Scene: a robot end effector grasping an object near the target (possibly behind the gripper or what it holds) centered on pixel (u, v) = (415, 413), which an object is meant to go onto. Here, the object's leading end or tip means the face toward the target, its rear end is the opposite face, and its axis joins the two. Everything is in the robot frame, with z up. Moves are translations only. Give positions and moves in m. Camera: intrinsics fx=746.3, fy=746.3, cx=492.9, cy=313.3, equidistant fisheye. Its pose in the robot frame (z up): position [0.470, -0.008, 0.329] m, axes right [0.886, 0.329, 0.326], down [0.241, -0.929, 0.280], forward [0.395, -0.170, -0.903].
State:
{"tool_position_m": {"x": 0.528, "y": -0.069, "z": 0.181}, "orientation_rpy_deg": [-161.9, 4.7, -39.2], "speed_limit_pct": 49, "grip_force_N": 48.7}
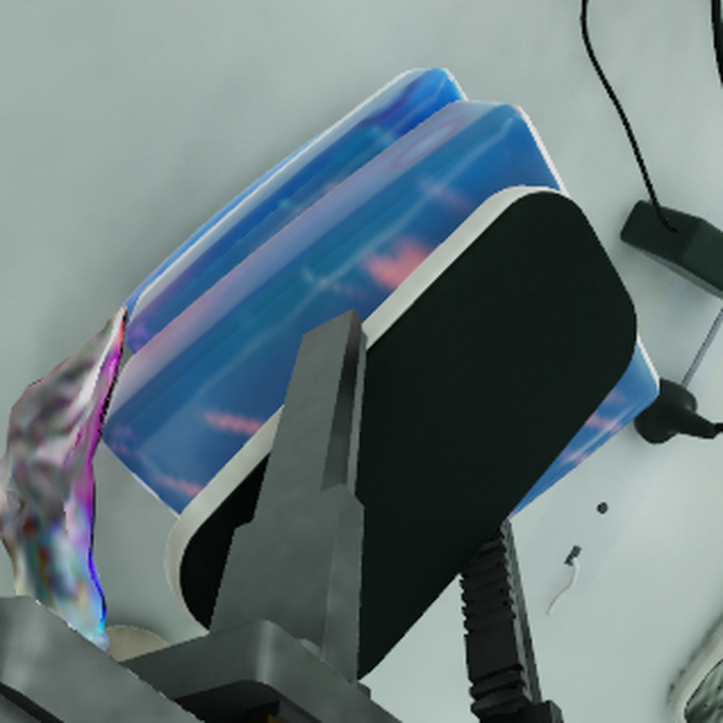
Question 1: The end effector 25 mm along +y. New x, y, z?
{"x": 0.528, "y": -0.044, "z": 0.181}

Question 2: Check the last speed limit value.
49%

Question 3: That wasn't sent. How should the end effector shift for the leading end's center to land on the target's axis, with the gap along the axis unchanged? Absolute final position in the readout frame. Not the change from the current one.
{"x": 0.535, "y": -0.072, "z": 0.181}
